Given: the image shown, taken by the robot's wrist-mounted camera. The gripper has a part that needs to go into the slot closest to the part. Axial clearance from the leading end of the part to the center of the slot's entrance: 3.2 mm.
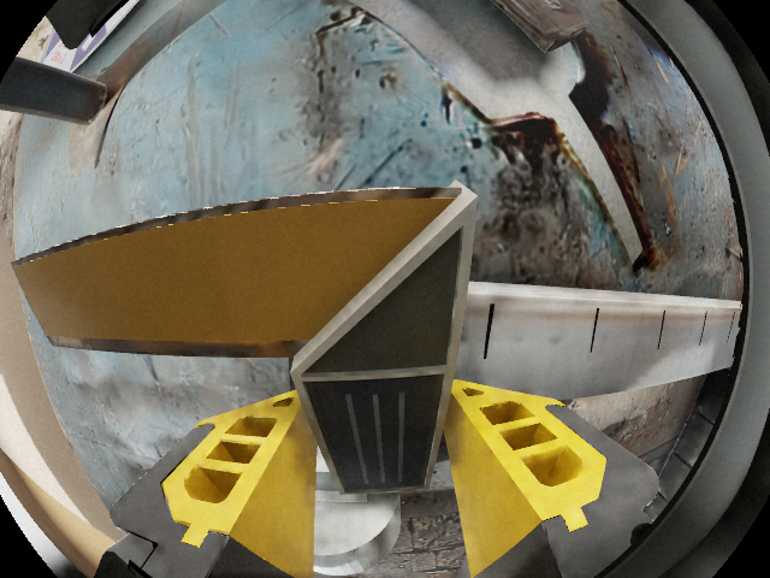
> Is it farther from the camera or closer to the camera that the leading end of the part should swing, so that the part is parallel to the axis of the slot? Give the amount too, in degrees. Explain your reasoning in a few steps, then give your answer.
If it were straight, the part would be seen about 30° from end-on
It's seen about 22° from end-on
Its back end leans 30 - 22 = 8° closer to the camera, so its leading end points farther from the camera
Answer: closer, 8°
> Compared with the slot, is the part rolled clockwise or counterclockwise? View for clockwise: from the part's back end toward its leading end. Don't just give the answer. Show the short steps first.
Across its leading end, its midline runs from [340, 481] to [426, 475]
Matched to the slot, that would run from [340, 479] to [426, 477]
So it's rolled about 2° counterclockwise
Answer: counterclockwise
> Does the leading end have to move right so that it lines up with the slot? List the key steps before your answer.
Leading end at [383, 479], slot at [322, 486]
Gap along the axis ≈ 3.2 mm
Pushed straight in, it lands at [384, 482]
Its miss has a component of 60.3 px right
Scale that way ≈ 2.11 px/mm
Offset = 60.3 / 2.11 = 28.6 mm
Answer: no
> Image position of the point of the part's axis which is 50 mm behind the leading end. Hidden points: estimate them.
[378, 425]
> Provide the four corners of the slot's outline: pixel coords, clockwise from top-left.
[283, 469], [367, 472], [366, 502], [276, 496]
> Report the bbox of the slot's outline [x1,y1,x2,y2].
[276, 469, 367, 502]
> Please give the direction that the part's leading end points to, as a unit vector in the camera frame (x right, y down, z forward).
[0.03, 0.85, 0.53]
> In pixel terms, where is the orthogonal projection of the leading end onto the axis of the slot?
[321, 482]
